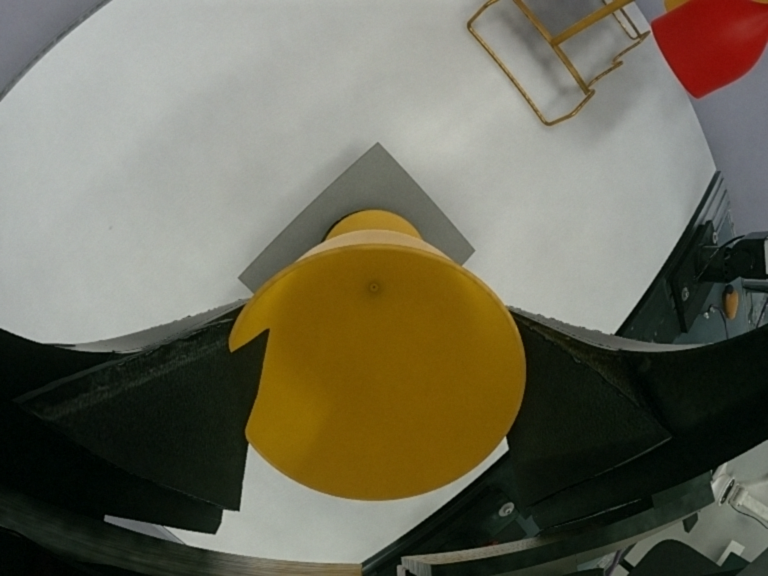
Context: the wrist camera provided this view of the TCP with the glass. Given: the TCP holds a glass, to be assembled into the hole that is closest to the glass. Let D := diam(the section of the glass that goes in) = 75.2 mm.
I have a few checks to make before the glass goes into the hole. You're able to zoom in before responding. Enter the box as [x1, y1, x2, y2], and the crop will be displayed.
[270, 100, 670, 500]
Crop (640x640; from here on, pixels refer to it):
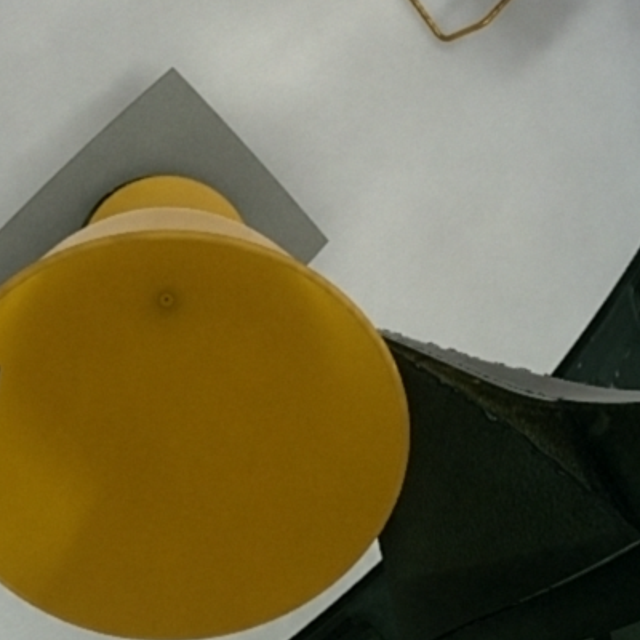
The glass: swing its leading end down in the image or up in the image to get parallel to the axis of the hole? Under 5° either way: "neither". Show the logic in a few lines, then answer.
Leading end at [166, 262]
50 mm back along its center line: [167, 292]
If it were straight, that would be at [200, 264]
The difference has a component of 28.2 px down in the image
At about 2.84 px/mm, that's 28.2 / 2.84 = 9.9 mm
Its tail end leans asin(9.9 / 50) = 11° that way, so its leading end points up in the image
Answer: down
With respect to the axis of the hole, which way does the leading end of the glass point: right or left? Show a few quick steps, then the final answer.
Leading end at [166, 262]
50 mm back along its center line: [167, 292]
If it were straight, that would be at [200, 264]
The difference has a component of 31.3 px left
At about 2.75 px/mm, that's 31.3 / 2.75 = 11.4 mm
Its tail end leans asin(11.4 / 50) = 13° that way, so its leading end points right
Answer: right
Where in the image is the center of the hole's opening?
[160, 261]
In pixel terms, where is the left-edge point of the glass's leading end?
[80, 258]
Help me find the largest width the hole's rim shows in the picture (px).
171 px
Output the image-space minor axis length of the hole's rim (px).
166 px
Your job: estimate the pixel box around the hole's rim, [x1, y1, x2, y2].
[74, 175, 241, 346]
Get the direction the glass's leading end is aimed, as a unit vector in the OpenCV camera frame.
[-0.03, -0.28, 0.96]
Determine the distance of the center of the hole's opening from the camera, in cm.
26.3 cm
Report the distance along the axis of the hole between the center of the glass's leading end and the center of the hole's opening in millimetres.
Unclear when looking along the axis: roughly 12 to 39 mm. A side view would settle it.
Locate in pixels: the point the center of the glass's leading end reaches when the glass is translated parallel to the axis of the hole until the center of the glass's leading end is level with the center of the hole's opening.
[158, 261]
